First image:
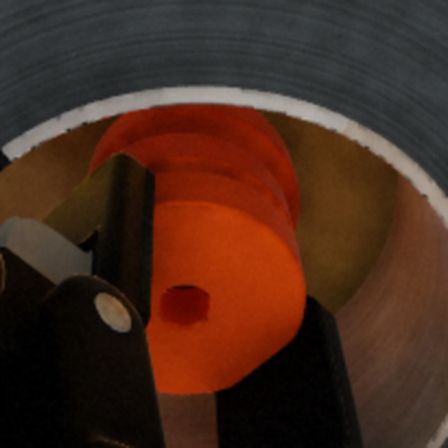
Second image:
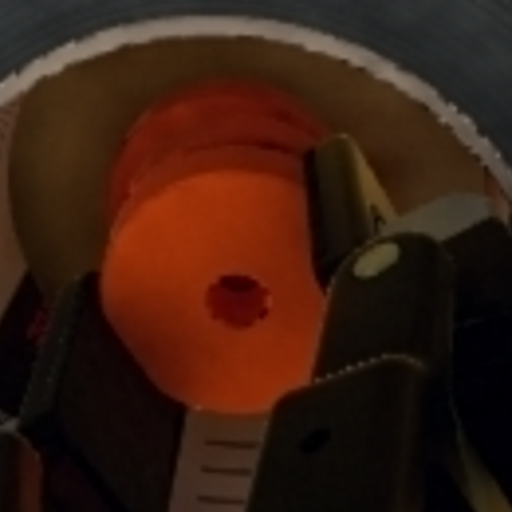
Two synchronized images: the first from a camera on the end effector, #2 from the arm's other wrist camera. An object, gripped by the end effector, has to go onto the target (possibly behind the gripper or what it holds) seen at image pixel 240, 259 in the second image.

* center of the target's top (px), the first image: (183,260)
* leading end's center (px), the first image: (184,268)
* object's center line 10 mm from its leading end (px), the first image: (184,307)
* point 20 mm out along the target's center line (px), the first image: (186,333)
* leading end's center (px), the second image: (238,266)
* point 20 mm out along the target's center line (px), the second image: (230,326)
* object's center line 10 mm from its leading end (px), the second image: (238,301)
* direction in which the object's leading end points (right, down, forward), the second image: [-0.08, -0.30, 0.95]
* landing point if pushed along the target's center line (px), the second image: (240,258)
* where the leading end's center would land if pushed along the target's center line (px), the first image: (183,260)
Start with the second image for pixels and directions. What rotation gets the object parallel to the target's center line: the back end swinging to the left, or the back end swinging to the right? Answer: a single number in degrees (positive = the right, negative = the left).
-3
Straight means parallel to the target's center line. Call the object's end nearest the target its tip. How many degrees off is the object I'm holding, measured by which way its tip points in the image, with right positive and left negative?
-3°
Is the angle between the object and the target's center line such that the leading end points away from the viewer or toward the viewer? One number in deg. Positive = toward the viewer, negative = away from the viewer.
1
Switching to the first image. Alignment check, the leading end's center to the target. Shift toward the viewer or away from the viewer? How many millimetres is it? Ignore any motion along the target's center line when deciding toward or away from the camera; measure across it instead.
0.1 mm away
